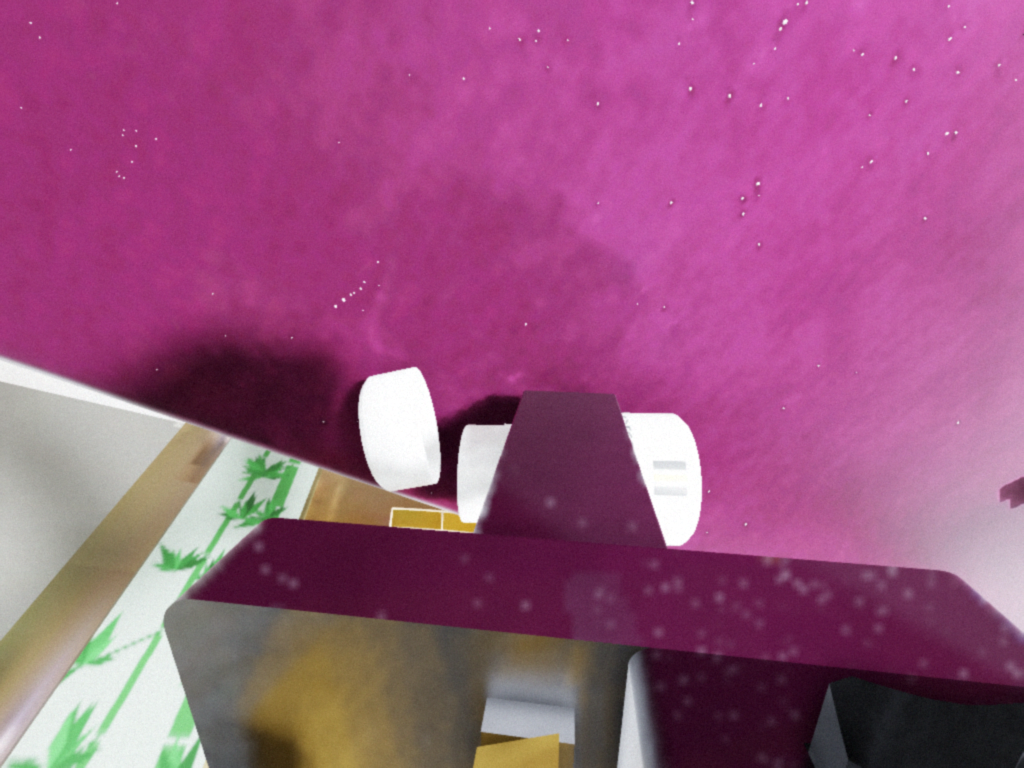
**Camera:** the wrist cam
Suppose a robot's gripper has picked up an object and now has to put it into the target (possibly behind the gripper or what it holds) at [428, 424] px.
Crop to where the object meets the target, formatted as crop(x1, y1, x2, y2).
crop(320, 300, 690, 670)
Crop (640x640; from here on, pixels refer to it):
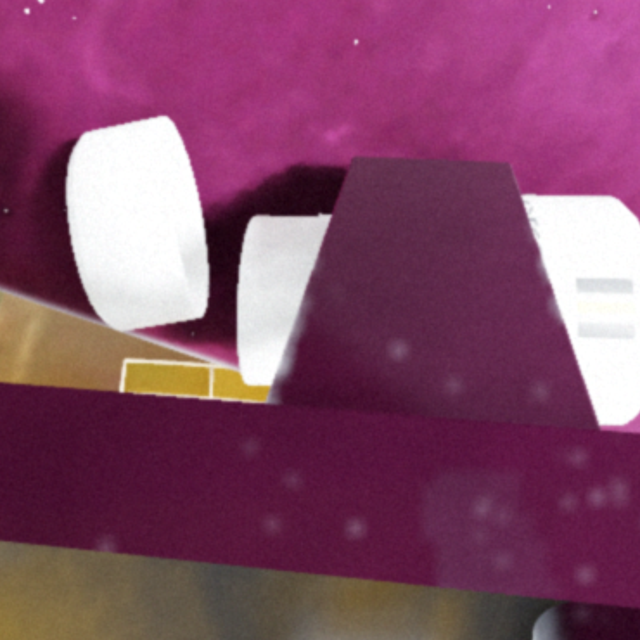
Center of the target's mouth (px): (187, 214)
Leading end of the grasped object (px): (250, 298)
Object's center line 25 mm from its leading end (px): (410, 302)
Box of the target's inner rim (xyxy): [165, 130, 207, 300]
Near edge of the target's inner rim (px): (170, 212)
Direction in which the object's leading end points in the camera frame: [-1.00, -0.01, 0.05]
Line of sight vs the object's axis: 81°
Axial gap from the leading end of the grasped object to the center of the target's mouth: 7 mm
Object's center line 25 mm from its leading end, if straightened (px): (406, 268)
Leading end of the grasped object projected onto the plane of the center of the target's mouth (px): (208, 306)
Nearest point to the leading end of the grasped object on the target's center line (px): (231, 206)
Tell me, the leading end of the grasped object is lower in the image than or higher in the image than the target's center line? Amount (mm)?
Lower, 14 mm
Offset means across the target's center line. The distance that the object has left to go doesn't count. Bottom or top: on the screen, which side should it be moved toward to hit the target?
top
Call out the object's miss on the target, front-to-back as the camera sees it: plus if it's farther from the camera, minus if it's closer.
+5 mm
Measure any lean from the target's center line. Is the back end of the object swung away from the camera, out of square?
No
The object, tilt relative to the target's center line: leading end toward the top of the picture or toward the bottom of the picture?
Up
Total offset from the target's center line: 15 mm
